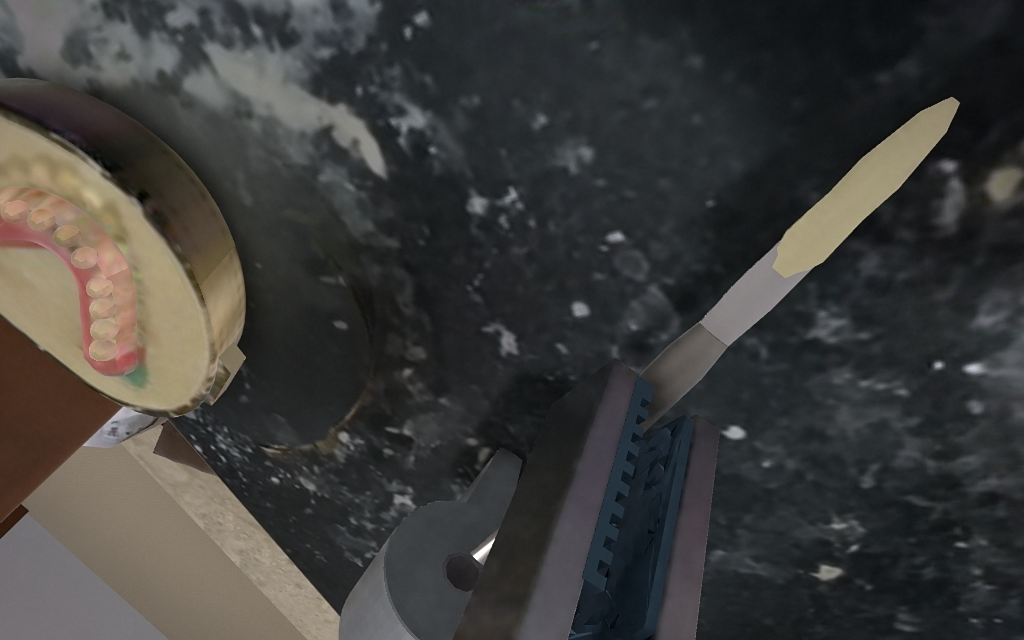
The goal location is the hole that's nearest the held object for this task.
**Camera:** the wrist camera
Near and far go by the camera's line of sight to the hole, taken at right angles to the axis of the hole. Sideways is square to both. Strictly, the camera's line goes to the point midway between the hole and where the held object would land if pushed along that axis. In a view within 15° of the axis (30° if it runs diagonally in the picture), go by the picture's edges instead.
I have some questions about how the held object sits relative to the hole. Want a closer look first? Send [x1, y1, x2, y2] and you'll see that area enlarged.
[370, 520, 490, 640]
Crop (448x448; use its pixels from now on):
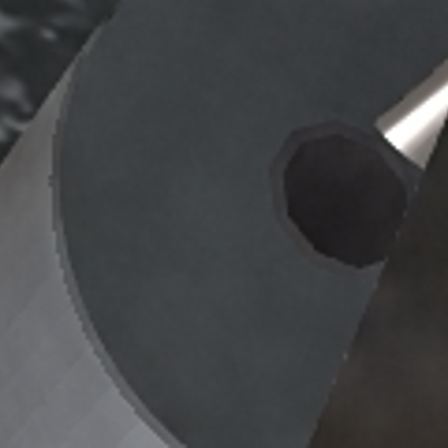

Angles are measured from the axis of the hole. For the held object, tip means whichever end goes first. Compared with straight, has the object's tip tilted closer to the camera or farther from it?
Closer to the camera.

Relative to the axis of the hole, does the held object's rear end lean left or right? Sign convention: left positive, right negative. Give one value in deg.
-2

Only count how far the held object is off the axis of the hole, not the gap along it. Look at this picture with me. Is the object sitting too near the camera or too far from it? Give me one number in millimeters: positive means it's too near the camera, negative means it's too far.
+8.9 mm
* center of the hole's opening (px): [347, 199]
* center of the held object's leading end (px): [409, 150]
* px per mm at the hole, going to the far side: 12.0
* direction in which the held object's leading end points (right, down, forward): [-0.57, 0.70, 0.43]
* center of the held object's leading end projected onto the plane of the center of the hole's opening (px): [279, 290]
